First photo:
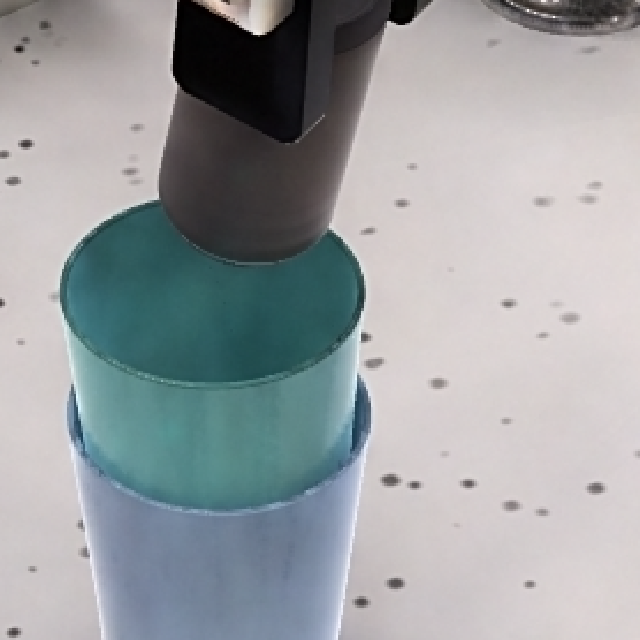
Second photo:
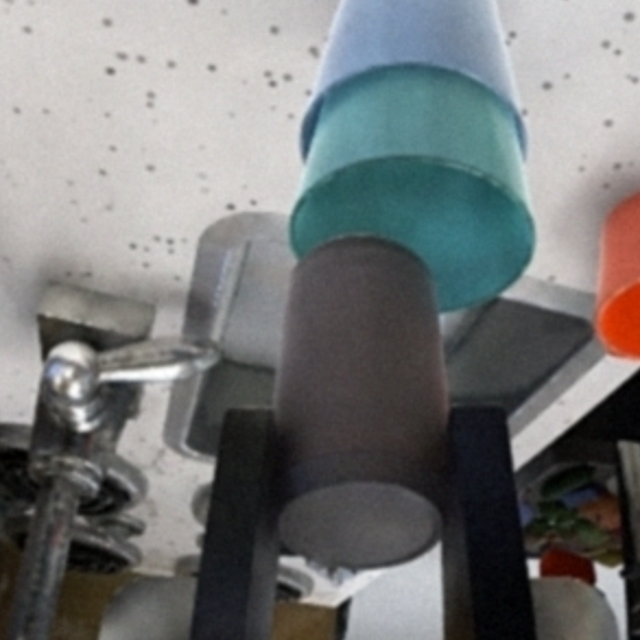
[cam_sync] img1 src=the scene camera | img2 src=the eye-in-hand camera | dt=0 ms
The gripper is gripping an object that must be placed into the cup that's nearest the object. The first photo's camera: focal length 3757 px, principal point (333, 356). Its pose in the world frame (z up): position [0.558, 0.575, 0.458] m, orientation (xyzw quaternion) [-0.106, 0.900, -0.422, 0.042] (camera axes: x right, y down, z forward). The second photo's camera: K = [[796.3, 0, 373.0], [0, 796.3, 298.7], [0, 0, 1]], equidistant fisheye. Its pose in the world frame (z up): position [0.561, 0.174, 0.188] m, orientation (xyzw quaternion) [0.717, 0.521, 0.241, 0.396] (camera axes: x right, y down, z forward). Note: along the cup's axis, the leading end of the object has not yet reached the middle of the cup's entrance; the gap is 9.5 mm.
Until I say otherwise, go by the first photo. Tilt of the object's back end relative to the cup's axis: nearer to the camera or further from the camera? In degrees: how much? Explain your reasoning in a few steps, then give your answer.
Leading end at (242, 209)
10 mm back along its center line: (252, 167)
If it were straight, that would be at (242, 157)
The difference has a component of 7.8 px nearer to the camera
At about 3.92 px/mm, that's 7.8 / 3.92 = 2.0 mm
Its back end leans asin(2.0 / 10) = 12° that way, so its leading end points further from the camera
Answer: 12 degrees nearer
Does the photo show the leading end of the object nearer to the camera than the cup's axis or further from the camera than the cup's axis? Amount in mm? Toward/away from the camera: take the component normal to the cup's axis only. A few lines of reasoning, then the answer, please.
The first photo: leading end at (242, 209), cup at (213, 288)
The second photo: leading end at (361, 283), cup at (411, 244)
Let g be the gap along the axis, d the offset away from the first photo's camera, and s the offset to the right in the first photo
s ≈ 4.6 mm
In the first photo it looks 12.3 mm out along the axis: 0.78 g + 0.63 d = 12.3
In the second photo it looks -9.1 mm across the axis (right is positive): -0.83 d - 0.56 s = -9.1
Solving: g = 9.4 mm, d = 7.9 mm
Answer: 7.9 mm further
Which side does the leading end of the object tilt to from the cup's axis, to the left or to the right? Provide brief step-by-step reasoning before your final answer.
Leading end at (242, 209)
10 mm back along its center line: (252, 167)
If it were straight, that would be at (242, 157)
The difference has a component of 10.4 px to the right
At about 6.51 px/mm, that's 10.4 / 6.51 = 1.6 mm
Its back end leans asin(1.6 / 10) = 9° that way, so its leading end points to the left
Answer: Left
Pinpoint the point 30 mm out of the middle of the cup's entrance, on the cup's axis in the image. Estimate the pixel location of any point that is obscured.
(211, 133)
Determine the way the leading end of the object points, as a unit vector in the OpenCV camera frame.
[-0.18, 0.62, 0.77]
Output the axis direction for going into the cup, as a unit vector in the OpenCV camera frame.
[-0.01, 0.77, 0.64]
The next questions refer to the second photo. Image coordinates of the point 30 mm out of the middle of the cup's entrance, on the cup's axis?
(405, 380)
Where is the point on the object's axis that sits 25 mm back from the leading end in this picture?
(360, 381)
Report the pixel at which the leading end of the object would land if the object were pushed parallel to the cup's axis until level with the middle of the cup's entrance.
(364, 243)
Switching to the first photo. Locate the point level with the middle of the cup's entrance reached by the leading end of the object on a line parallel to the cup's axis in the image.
(242, 257)
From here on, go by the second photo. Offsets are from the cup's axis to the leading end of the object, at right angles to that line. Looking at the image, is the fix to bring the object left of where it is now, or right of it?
The fix is to bring it right.
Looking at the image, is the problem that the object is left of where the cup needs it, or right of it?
It's left of it.
